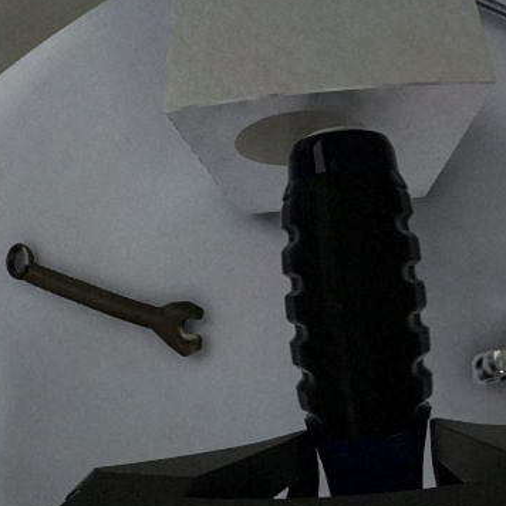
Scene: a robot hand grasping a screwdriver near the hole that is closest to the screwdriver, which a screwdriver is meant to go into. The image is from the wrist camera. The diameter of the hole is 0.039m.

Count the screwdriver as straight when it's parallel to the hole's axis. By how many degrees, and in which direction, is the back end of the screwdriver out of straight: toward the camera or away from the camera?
7°, away from the camera
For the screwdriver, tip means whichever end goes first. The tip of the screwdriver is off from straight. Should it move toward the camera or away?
away
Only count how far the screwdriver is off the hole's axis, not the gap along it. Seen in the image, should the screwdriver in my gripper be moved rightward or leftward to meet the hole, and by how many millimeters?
Leftward, 10.6 mm
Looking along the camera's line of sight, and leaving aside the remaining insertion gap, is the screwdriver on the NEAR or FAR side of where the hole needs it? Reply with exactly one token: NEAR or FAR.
NEAR
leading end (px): (339, 134)
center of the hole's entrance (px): (301, 141)
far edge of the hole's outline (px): (305, 164)
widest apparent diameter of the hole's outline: 133 px
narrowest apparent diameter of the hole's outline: 54 px
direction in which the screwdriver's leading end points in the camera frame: [-0.10, -0.99, 0.02]
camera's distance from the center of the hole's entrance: 14.0 cm
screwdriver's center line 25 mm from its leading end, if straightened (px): (349, 228)
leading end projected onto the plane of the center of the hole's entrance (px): (337, 113)
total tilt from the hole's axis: 7°
